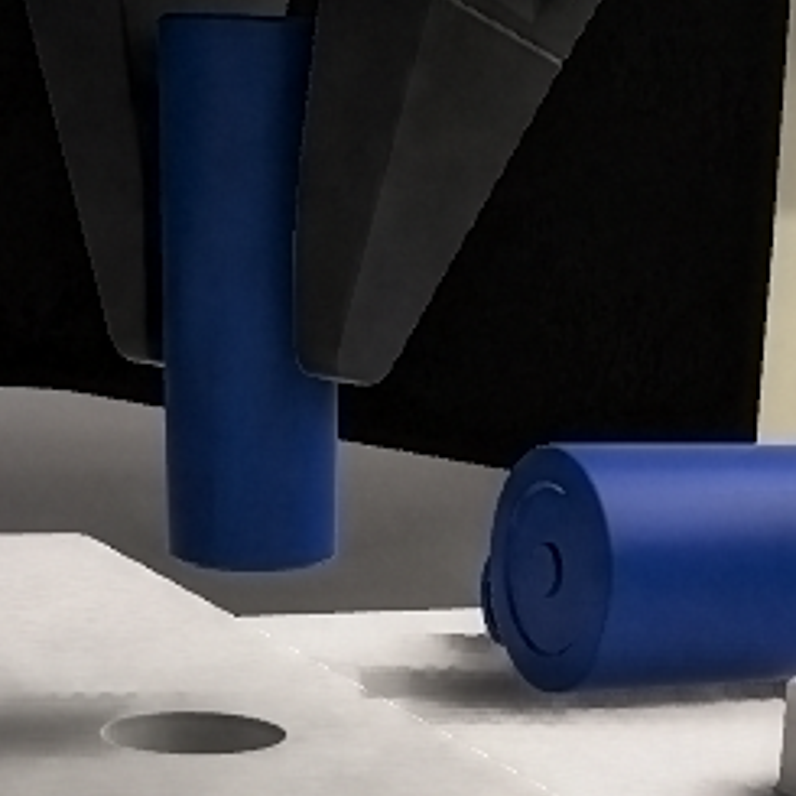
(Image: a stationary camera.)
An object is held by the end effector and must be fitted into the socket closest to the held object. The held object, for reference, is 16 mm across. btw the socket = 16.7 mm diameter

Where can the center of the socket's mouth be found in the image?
(194,731)
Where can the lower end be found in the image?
(253,555)
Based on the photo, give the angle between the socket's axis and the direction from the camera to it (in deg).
76°
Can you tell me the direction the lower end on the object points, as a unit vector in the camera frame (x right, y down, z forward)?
[-0.03, 0.96, 0.28]
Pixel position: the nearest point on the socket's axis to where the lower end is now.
(197,568)
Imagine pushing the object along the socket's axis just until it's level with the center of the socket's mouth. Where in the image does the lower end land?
(249,712)
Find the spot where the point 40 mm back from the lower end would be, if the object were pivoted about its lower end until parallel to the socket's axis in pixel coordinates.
(263,123)
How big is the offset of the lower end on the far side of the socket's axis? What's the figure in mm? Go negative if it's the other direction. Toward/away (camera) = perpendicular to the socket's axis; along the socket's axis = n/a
8.4
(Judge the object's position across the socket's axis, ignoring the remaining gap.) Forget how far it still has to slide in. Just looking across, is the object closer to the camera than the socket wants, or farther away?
farther away
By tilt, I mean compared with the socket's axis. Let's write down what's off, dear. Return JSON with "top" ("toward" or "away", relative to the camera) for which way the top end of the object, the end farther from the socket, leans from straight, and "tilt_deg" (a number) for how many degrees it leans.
{"top": "toward", "tilt_deg": 2}
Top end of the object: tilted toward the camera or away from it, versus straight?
Toward
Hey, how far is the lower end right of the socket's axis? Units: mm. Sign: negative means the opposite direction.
5.1
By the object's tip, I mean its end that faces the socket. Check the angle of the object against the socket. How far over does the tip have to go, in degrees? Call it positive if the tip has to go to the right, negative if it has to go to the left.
-2°
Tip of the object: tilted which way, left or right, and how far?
2° to the right
